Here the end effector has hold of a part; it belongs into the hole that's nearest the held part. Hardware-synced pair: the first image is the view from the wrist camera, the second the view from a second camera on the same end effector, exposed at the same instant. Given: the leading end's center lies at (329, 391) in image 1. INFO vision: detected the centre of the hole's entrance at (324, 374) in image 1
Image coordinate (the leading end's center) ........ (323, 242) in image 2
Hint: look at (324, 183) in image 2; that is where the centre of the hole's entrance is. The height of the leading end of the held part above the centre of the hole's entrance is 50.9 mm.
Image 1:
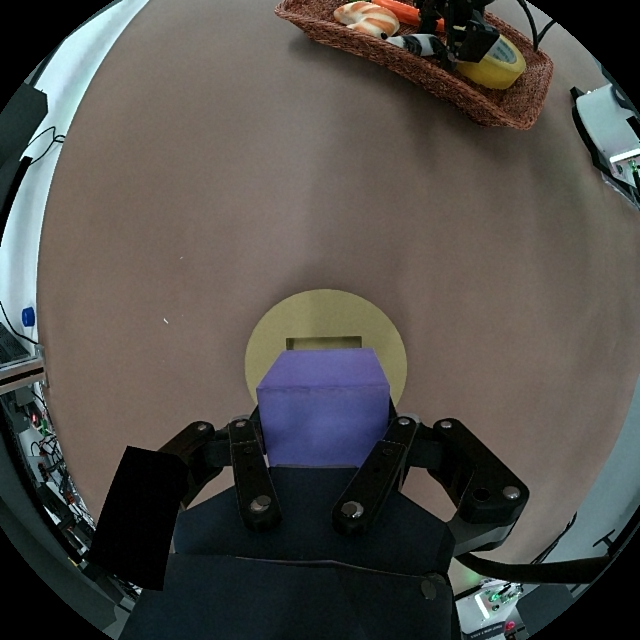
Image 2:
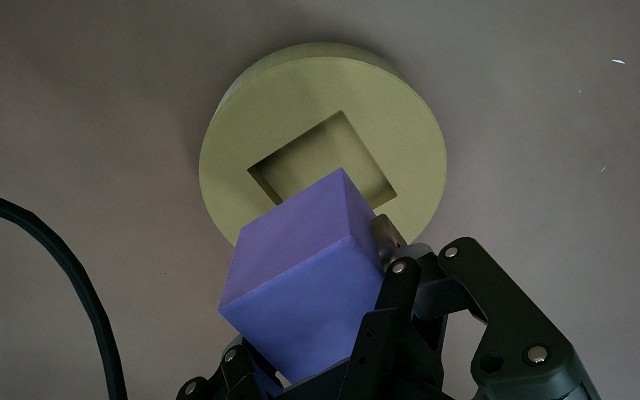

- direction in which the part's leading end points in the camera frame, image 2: [-0.01, -0.46, 0.89]

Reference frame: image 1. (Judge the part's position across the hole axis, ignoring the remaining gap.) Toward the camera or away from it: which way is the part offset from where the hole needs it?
Toward

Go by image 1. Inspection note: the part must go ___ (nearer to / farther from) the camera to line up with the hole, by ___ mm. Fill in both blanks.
Farther from, 5 mm
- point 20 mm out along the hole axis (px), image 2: (325, 200)

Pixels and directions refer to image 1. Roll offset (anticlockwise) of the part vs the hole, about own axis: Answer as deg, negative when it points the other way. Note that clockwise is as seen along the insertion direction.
1
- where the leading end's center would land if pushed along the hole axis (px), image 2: (320, 192)
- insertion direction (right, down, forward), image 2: [-0.04, -0.51, 0.86]
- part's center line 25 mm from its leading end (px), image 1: (327, 408)

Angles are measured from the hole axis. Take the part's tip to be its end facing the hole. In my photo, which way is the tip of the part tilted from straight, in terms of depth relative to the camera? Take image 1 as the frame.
Toward the camera

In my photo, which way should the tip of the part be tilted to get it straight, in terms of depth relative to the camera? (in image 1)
Away from the camera
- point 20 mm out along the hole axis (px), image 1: (323, 381)
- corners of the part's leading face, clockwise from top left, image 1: (282, 350), (373, 347), (371, 426), (290, 427)
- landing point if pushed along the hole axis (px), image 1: (330, 369)
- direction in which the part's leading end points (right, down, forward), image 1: [0.07, -0.17, 0.98]
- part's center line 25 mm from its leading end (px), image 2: (325, 272)

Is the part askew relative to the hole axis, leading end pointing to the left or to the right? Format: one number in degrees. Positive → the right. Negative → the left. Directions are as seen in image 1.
0

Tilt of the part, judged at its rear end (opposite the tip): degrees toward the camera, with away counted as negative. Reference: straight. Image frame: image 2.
3°

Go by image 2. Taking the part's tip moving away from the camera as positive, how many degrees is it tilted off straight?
3°
